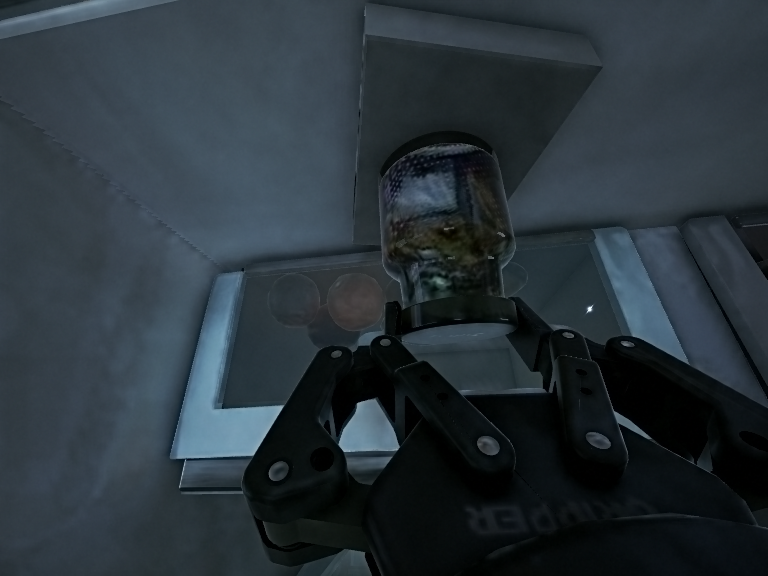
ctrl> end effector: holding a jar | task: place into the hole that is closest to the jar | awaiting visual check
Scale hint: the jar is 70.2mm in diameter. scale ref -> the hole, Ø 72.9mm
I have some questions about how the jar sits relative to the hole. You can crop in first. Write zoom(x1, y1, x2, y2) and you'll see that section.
zoom(270, 0, 630, 360)
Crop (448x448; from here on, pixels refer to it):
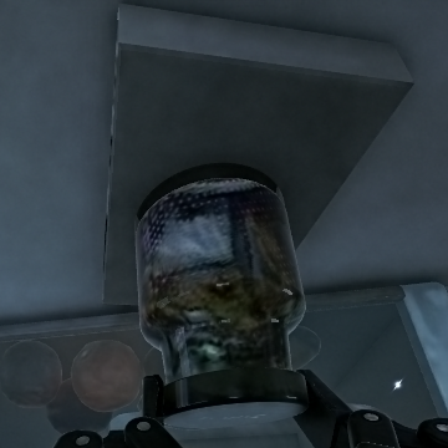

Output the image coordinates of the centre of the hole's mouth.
(207, 228)

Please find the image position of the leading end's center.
(208, 229)

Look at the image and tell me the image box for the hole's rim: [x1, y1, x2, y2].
[134, 163, 284, 273]

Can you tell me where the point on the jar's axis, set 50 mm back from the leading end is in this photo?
(220, 325)

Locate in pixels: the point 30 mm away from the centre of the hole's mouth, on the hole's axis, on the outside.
(214, 277)

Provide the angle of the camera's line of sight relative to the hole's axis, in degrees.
47°

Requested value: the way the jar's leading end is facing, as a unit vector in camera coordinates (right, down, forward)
[-0.05, -0.95, 0.32]

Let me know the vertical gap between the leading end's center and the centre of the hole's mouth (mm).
5.8 mm

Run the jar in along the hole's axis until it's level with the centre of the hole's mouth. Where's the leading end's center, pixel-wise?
(206, 220)

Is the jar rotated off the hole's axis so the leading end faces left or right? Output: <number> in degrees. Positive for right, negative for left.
0

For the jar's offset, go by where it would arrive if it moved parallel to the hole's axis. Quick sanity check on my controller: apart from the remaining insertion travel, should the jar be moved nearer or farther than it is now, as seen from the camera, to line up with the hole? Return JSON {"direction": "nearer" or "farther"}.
{"direction": "farther"}

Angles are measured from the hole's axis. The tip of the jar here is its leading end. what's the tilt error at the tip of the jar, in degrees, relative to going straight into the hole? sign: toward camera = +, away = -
+7°

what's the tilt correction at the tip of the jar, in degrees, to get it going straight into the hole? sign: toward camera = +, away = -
-7°
